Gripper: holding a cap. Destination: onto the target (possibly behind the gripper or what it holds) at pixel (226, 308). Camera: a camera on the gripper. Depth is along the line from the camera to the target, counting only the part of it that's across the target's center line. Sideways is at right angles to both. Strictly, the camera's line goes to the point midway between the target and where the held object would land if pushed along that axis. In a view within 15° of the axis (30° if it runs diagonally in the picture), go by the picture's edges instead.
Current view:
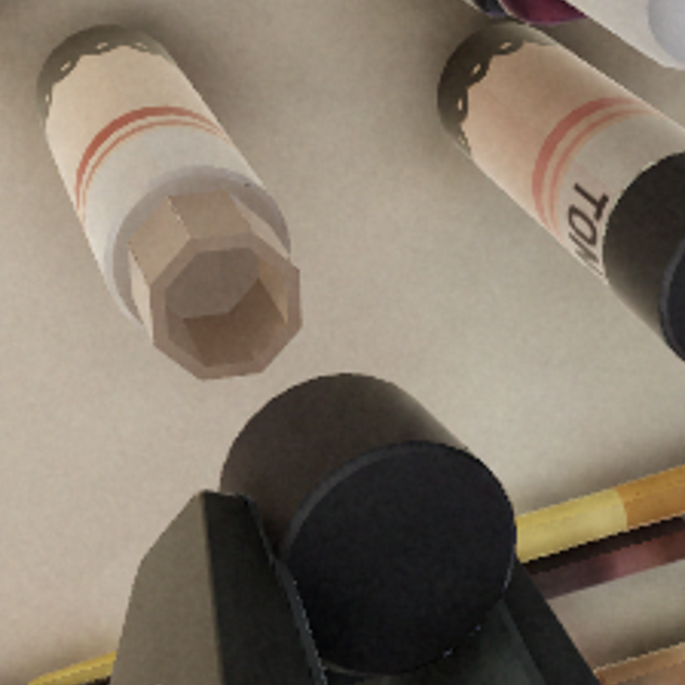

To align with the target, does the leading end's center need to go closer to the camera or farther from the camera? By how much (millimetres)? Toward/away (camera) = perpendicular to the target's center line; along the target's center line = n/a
Closer, 5.5 mm

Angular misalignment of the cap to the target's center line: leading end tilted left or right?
Left

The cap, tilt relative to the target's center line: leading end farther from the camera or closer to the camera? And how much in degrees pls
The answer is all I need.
Farther, 1°
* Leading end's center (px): [330, 483]
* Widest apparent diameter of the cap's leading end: 238 px
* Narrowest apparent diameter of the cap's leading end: 204 px
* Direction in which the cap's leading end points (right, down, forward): [-0.38, -0.43, 0.82]
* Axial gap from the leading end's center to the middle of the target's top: 27.5 mm
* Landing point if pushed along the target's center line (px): [256, 352]
